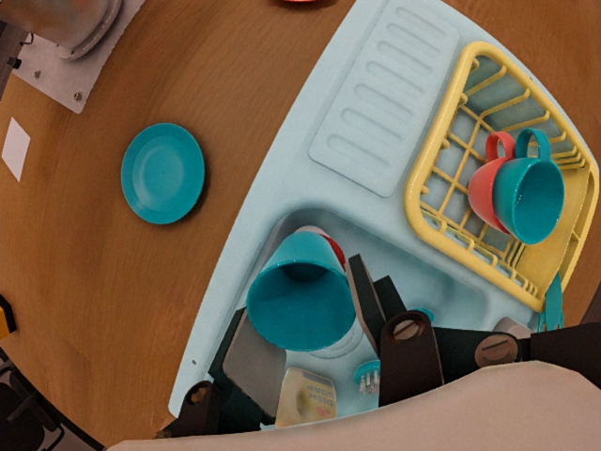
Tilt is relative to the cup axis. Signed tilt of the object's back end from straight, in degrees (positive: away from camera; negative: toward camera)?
+5.1°

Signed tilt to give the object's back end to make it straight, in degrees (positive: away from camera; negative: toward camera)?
-5.1°

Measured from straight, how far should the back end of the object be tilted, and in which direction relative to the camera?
5.1°, toward the camera

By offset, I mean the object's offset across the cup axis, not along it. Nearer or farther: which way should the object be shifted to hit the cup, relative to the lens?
Farther

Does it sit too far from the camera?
No.

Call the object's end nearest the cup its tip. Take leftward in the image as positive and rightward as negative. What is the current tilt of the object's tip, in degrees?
-1.6°

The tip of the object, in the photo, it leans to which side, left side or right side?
right

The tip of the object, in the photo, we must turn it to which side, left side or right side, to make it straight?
left

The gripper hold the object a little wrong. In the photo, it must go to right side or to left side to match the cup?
Right side
